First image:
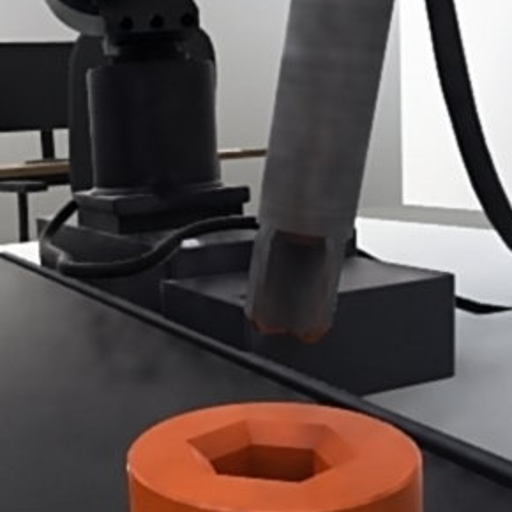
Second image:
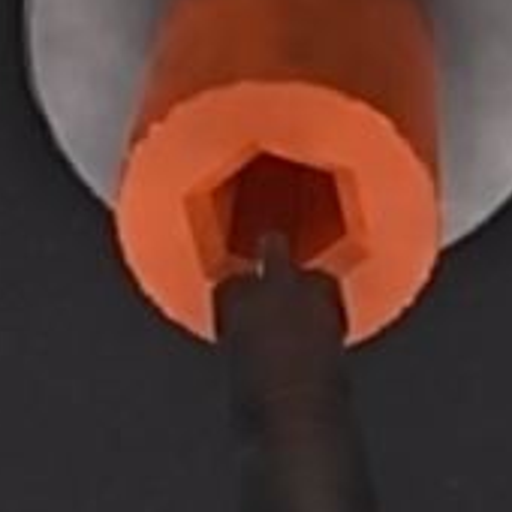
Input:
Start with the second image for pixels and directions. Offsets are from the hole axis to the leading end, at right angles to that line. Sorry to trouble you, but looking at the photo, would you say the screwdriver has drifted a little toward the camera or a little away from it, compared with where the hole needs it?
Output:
toward
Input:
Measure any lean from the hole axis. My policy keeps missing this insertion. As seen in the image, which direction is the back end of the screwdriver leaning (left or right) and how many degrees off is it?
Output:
Right, 6.1 degrees
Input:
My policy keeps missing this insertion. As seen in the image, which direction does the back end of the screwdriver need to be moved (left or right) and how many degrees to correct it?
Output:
Left, 6.1 degrees
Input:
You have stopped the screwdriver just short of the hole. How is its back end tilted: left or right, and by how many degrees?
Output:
Right, 6.1°
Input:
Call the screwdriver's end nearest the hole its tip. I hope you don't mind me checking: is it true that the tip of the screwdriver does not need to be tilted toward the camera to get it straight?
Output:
No
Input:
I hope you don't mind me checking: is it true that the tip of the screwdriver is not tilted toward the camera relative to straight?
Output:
Yes
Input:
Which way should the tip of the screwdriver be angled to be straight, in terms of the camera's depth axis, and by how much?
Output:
Toward the camera, 9.2°
